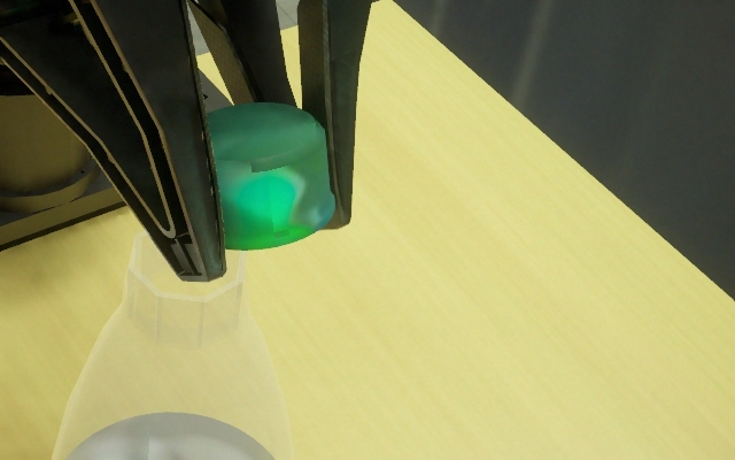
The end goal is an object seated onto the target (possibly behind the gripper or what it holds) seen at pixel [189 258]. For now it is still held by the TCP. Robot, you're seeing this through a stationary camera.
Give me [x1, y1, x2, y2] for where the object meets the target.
[100, 50, 460, 410]
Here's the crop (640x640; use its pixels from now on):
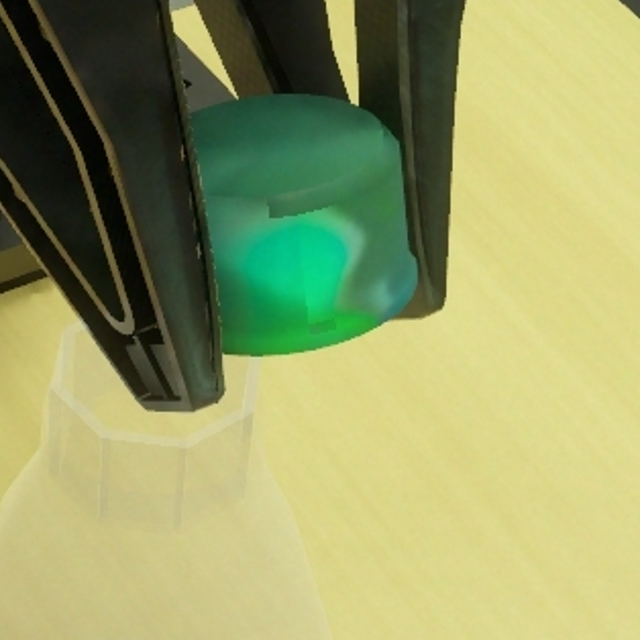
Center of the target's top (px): (158, 369)
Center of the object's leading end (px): (281, 287)
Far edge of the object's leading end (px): (291, 224)
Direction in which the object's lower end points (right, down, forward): [0.07, 0.87, 0.49]
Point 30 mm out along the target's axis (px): (172, 173)
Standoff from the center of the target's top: 5.8 mm
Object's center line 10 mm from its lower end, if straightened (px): (289, 224)
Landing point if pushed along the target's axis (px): (277, 322)

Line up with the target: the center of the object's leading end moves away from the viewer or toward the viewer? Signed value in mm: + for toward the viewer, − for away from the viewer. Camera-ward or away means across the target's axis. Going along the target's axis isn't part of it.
9.7

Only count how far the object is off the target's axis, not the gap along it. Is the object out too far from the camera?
Yes

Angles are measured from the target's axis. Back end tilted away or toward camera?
away

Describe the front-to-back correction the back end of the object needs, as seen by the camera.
Leaning toward the camera

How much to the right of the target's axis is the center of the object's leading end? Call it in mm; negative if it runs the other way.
13.3

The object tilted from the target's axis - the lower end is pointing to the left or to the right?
Right
